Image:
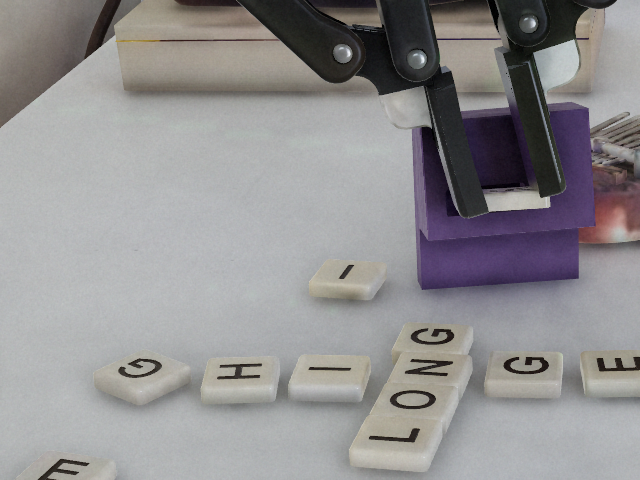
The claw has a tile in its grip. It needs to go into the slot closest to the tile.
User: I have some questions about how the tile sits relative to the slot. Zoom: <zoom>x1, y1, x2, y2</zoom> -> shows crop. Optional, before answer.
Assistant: <zoom>390, 100, 570, 280</zoom>
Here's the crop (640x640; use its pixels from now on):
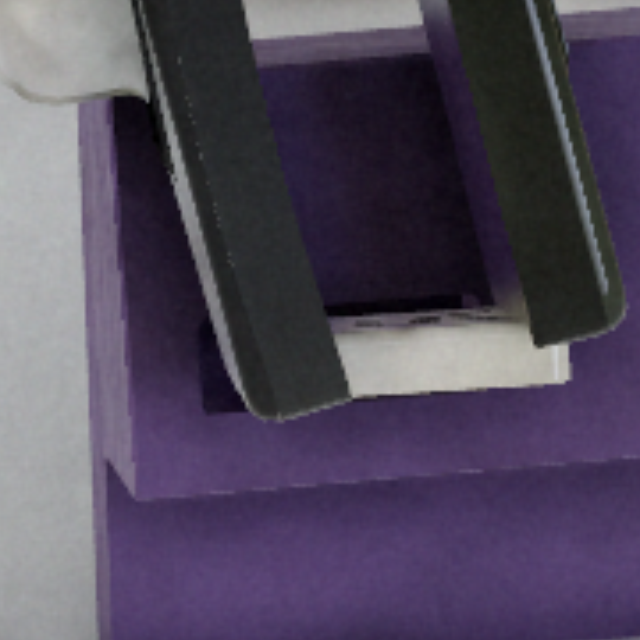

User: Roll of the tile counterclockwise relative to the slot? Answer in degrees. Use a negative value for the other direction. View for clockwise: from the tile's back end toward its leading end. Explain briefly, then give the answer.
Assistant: Across its leading end, its midline runs from [413, 311] to [416, 373]
Matched to the slot, that would run from [412, 311] to [417, 373]
So it's rolled about 1° clockwise
So: -1

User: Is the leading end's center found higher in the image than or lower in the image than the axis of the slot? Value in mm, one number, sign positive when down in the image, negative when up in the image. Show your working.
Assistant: Leading end at [415, 342], slot at [342, 353]
Gap along the axis ≈ 2.5 mm
Pushed straight in, it lands at [410, 338]
Its miss has a component of 14.7 px up in the image
Scale that way ≈ 12.87 px/mm
Offset = 14.7 / 12.87 = 1.1 mm
So: -1.1

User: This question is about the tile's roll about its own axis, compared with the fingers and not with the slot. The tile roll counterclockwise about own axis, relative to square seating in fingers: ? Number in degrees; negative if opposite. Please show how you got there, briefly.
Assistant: Across its leading end, its midline runs from [413, 311] to [416, 373]
Square in the fingers, that would run from [406, 312] to [423, 372]
So it's rolled about 13° clockwise
So: -13

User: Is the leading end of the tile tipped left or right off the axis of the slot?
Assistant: Right
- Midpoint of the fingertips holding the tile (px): [432, 346]
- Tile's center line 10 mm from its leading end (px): [428, 351]
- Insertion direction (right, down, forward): [-0.03, -0.14, 0.99]
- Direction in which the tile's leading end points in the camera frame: [0.00, -0.09, 1.00]
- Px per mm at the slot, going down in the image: 12.9
